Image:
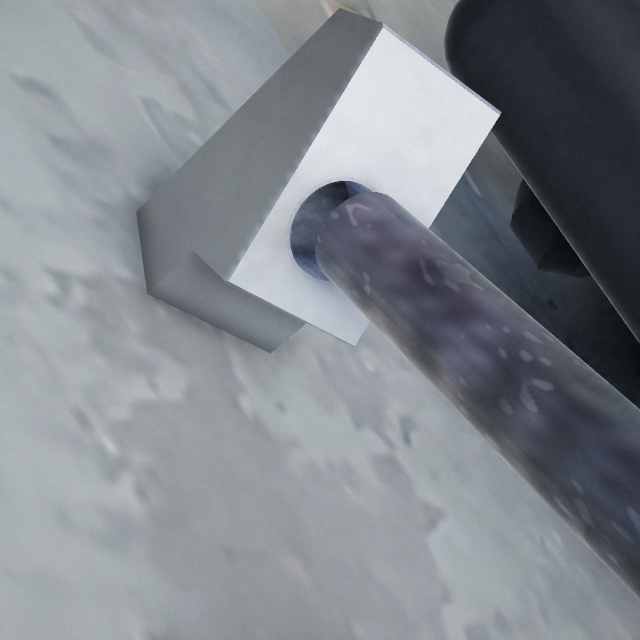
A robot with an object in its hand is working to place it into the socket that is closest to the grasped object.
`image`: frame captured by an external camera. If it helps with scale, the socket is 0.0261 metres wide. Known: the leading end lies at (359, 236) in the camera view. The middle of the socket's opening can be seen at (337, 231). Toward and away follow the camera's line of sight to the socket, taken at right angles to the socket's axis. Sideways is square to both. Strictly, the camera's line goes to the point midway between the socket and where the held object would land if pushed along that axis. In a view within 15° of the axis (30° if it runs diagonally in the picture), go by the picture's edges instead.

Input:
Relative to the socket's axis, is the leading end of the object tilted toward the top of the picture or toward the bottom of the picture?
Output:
Up

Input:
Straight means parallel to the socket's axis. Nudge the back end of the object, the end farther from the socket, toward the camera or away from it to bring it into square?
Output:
Toward the camera

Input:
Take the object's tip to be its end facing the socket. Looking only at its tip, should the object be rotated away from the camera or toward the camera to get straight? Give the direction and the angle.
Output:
Away from the camera, 8°

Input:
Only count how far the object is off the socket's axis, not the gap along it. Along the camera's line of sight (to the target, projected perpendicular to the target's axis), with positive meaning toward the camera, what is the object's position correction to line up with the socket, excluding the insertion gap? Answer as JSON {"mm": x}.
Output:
{"mm": 4}

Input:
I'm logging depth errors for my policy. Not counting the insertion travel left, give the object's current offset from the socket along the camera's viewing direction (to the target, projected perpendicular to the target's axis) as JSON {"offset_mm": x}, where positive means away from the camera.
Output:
{"offset_mm": 4}
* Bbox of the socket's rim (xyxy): [290, 180, 384, 280]
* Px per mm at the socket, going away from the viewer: 3.4
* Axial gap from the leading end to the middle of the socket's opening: 2 mm
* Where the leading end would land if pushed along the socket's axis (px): (354, 233)
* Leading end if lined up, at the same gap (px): (342, 234)
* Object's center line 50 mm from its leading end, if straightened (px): (467, 312)
